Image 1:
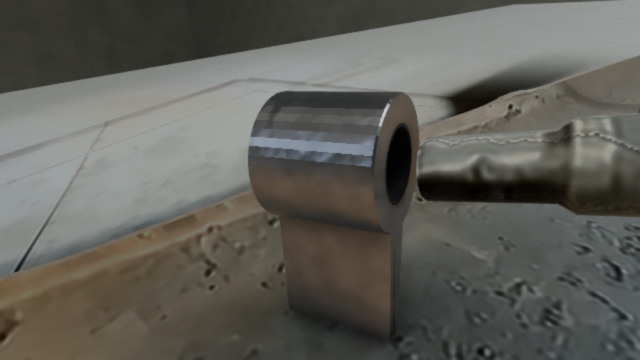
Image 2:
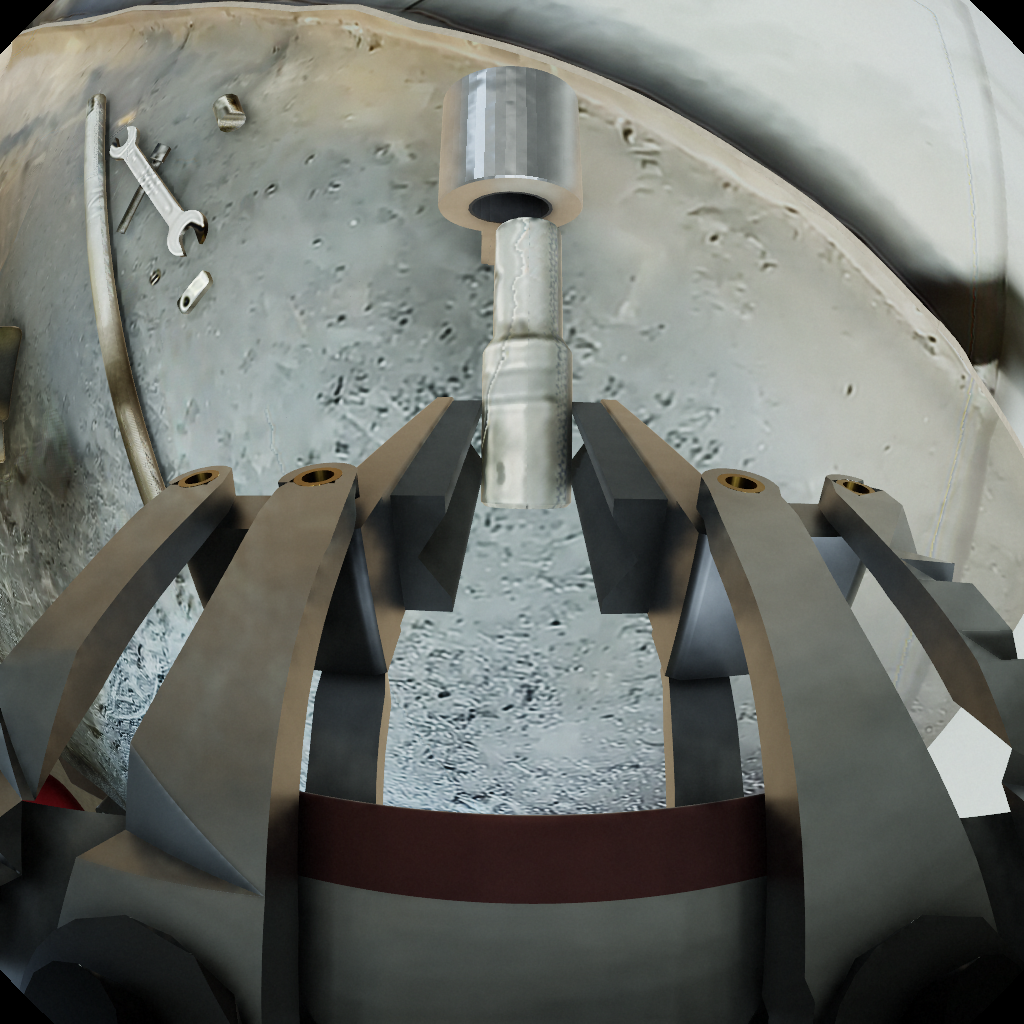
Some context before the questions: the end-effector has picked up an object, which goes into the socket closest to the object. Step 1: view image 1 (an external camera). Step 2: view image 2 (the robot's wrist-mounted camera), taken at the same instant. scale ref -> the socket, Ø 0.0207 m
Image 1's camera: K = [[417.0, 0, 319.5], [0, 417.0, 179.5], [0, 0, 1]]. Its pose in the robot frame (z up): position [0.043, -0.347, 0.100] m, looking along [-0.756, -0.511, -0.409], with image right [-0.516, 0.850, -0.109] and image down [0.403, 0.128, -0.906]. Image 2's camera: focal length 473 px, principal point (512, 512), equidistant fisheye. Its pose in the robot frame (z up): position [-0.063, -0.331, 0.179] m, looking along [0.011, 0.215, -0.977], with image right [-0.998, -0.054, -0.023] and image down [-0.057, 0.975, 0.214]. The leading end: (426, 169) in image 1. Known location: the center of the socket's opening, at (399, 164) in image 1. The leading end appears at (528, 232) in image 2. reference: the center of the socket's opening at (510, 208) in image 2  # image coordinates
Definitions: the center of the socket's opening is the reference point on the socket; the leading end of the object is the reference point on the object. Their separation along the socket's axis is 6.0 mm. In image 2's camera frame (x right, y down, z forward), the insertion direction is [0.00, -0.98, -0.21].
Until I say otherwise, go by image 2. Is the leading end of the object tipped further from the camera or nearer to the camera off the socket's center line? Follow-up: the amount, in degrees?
Further, 7°
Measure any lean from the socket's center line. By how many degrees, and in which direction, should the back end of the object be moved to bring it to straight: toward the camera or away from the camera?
7°, away from the camera
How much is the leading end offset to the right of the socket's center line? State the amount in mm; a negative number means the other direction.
+5
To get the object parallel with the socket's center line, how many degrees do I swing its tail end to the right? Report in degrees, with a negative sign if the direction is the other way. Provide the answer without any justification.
0
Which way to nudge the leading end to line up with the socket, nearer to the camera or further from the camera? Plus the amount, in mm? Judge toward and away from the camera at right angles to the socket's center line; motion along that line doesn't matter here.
Nearer, 3 mm
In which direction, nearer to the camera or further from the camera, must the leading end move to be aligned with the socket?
Nearer
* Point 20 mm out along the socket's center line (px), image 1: (476, 171)
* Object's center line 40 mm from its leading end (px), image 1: (597, 166)
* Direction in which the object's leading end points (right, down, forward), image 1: [-0.85, 0.00, 0.52]
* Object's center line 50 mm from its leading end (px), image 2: (527, 407)
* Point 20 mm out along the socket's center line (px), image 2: (510, 275)
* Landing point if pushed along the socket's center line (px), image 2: (528, 212)
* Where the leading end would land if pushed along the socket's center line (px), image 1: (405, 167)
